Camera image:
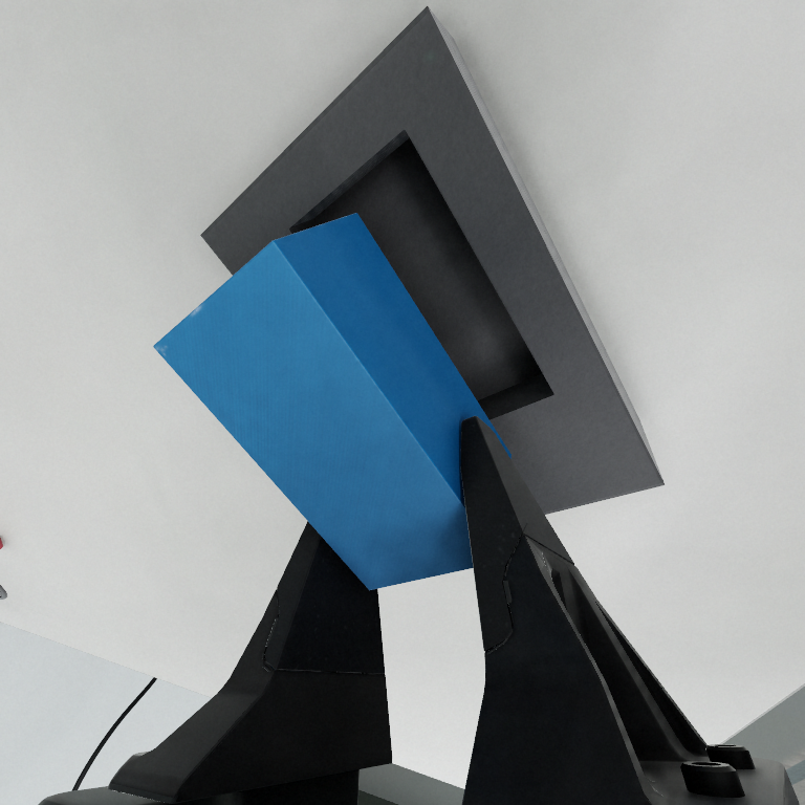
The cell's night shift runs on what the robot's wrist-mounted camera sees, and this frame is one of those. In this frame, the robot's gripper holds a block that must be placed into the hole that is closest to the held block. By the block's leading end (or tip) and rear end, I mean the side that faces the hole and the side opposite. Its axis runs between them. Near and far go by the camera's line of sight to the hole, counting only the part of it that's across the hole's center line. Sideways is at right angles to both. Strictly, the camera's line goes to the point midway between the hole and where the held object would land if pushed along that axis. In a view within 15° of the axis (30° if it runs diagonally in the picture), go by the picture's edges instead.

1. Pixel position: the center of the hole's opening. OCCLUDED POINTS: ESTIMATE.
(425, 314)

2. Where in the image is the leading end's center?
(386, 375)

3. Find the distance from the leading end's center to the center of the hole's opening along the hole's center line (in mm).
11.0 mm

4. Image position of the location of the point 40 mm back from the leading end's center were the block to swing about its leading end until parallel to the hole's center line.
(335, 462)

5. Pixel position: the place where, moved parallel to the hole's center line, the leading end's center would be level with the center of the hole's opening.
(395, 359)

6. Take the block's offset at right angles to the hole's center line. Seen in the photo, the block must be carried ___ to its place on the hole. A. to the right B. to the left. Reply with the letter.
A

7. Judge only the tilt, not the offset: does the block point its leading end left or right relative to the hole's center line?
Right

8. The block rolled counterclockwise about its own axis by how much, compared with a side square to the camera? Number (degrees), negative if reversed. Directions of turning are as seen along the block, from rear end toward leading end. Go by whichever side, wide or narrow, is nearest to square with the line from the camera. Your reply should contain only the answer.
-25

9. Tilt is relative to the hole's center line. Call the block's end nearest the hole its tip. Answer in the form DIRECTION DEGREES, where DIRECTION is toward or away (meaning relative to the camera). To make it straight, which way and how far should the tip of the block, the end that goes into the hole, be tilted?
toward 2

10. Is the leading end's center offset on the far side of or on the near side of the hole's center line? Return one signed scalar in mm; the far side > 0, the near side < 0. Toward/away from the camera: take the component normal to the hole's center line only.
18.3

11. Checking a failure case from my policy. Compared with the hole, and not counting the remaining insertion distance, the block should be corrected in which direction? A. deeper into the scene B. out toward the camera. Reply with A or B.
B
